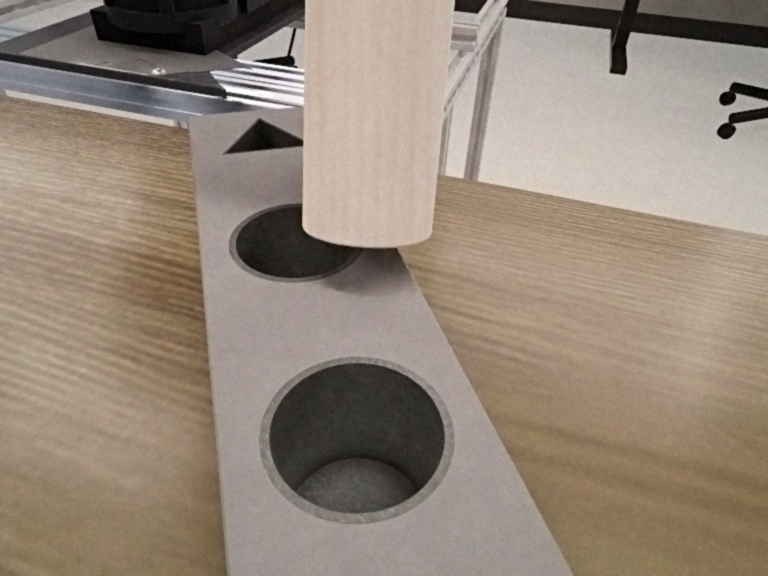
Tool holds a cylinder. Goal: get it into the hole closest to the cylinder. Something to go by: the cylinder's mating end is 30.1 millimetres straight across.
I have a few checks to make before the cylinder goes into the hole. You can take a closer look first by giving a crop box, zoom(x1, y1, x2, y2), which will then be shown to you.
zoom(140, 0, 570, 430)
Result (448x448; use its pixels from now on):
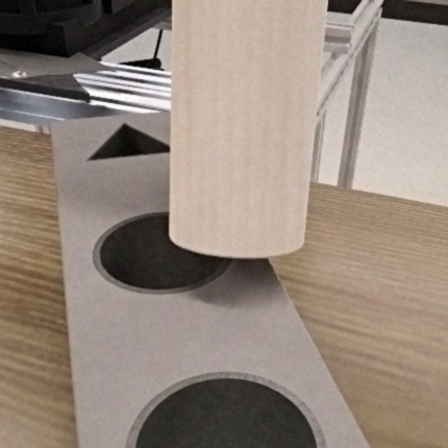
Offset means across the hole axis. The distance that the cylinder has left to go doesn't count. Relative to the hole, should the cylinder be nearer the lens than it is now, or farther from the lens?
Farther
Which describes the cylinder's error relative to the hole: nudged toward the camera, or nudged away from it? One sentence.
It's nudged toward the camera.
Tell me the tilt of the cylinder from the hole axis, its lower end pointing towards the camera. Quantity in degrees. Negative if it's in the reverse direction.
19
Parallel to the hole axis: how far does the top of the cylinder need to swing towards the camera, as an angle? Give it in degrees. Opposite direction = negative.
19
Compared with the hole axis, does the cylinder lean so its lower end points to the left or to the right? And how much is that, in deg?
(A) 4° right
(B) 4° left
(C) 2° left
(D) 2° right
B
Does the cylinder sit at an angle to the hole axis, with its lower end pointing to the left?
Yes
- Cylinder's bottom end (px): (236, 240)
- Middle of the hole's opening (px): (164, 249)
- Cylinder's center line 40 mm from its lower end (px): (247, 44)
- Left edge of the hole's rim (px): (99, 251)
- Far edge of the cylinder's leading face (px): (231, 224)
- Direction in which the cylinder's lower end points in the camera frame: [-0.06, 0.93, 0.35]
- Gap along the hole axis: 8.7 mm
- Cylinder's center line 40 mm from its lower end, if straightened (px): (240, 53)
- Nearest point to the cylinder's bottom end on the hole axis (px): (161, 218)
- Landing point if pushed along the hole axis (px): (236, 271)
